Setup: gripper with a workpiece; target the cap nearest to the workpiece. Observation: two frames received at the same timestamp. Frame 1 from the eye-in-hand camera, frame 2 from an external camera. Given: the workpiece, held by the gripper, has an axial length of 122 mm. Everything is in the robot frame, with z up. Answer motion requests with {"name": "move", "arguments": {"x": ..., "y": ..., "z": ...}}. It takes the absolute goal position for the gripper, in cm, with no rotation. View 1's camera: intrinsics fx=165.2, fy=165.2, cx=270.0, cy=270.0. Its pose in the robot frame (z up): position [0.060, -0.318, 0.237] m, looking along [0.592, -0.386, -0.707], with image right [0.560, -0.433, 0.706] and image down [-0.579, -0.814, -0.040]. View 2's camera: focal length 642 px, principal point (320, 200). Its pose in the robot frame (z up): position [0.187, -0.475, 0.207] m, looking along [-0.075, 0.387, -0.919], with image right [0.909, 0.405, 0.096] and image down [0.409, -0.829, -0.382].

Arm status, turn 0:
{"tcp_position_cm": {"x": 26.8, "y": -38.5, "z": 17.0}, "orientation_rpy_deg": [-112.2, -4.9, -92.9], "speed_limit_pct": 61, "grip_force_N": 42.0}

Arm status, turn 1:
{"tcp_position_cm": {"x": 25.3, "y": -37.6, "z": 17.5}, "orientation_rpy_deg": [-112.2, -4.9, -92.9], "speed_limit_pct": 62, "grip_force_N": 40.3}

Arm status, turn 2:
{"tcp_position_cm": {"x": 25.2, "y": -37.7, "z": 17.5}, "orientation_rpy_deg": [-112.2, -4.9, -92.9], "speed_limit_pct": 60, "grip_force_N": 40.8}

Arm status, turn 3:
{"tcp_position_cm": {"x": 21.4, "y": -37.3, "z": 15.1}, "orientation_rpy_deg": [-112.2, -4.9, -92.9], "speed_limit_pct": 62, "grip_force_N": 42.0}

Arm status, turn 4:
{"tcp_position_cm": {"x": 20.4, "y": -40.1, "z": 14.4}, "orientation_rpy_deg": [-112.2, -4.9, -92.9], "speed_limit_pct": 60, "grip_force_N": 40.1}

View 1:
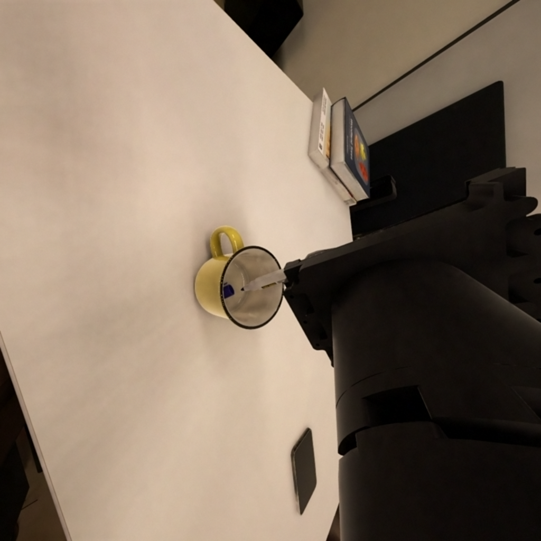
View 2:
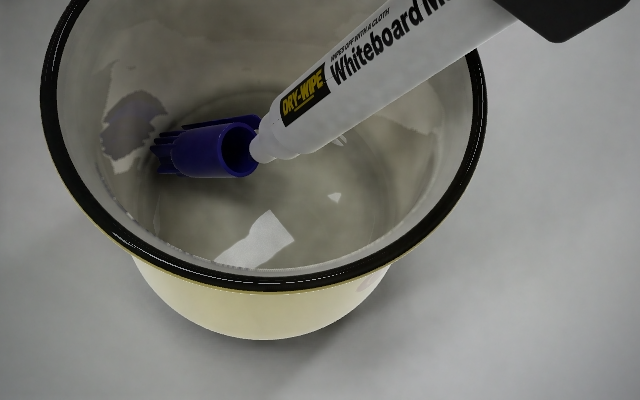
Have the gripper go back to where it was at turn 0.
{"name": "move", "arguments": {"x": 26.8, "y": -38.5, "z": 17.0}}
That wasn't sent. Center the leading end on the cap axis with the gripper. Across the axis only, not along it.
{"name": "move", "arguments": {"x": 20.6, "y": -39.5, "z": 14.2}}
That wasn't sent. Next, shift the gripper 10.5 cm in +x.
{"name": "move", "arguments": {"x": 30.9, "y": -40.1, "z": 14.4}}
